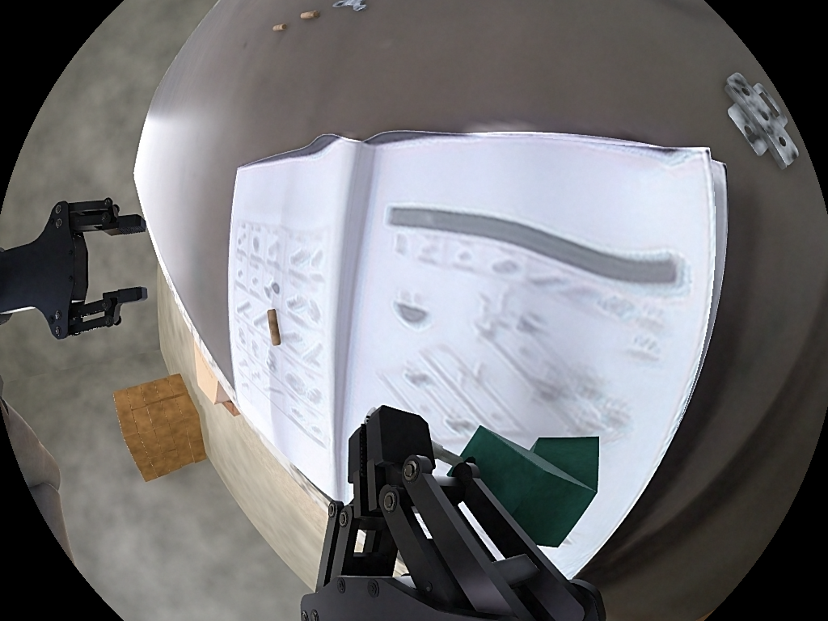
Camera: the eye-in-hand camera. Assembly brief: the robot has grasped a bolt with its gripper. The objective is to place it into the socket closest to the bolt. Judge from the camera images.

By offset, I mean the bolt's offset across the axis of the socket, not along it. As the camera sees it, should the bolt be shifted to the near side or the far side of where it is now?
the near side

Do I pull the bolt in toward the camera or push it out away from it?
Pull it in toward the camera, 2.5 mm.

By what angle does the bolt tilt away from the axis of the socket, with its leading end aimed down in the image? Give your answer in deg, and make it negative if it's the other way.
1

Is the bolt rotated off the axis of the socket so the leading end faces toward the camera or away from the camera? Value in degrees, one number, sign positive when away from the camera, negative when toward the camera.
-1
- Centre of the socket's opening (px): x=468, y=465
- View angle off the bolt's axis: 57°
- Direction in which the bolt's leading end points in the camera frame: [0.81, 0.57, 0.18]
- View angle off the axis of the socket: 54°
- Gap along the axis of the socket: 2.7 mm
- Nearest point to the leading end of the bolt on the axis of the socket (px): x=462, y=463
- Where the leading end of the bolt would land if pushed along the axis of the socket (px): x=464, y=464
